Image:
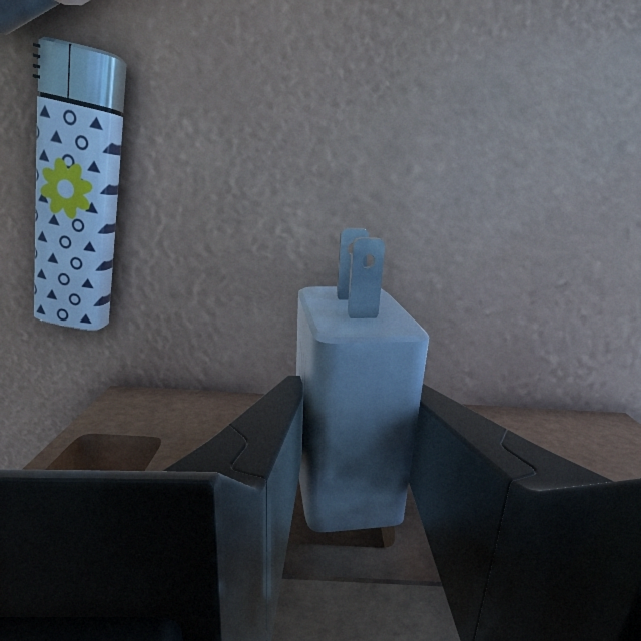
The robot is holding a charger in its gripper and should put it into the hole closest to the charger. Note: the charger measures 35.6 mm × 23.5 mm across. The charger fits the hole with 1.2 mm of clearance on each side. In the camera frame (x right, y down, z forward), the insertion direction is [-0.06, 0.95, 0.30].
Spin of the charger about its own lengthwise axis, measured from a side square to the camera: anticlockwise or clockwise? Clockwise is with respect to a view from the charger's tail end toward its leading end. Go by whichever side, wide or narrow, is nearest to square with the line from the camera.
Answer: Anticlockwise
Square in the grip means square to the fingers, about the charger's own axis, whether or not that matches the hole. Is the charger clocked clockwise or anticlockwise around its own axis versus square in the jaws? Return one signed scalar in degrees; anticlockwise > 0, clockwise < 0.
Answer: 7
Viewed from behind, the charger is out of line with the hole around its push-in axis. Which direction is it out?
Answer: Counterclockwise
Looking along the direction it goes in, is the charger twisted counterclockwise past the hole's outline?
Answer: Yes.
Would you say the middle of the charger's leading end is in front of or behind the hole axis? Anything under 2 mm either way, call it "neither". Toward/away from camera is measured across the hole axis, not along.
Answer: neither
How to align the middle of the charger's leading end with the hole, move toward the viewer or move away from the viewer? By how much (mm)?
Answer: Toward, 1.5 mm
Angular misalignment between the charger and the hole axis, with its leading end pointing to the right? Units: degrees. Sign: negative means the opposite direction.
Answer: 1
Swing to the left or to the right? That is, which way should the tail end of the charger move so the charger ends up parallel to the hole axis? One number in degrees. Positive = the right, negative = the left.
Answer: 1
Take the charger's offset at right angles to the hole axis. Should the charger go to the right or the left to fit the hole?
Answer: It should go to the left.
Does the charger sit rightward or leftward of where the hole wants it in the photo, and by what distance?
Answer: Rightward, 1.1 mm
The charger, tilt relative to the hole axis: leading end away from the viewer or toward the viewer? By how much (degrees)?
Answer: Away, 3°
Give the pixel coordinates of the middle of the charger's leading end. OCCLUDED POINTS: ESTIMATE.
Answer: (343,477)
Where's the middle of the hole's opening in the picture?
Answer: (337,487)
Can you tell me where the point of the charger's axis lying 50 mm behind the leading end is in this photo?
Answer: (356,298)
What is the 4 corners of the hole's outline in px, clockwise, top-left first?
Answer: (293,443), (377,448), (398,548), (282,542)
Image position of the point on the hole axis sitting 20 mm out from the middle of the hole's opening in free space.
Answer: (343,421)
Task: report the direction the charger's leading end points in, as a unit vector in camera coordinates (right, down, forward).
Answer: [-0.04, 0.94, 0.35]
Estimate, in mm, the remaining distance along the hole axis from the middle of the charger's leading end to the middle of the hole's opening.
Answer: 2.2 mm
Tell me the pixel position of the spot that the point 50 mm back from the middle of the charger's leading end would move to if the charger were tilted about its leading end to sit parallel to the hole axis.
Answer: (358,295)
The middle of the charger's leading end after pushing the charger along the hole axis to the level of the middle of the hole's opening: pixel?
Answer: (342,484)
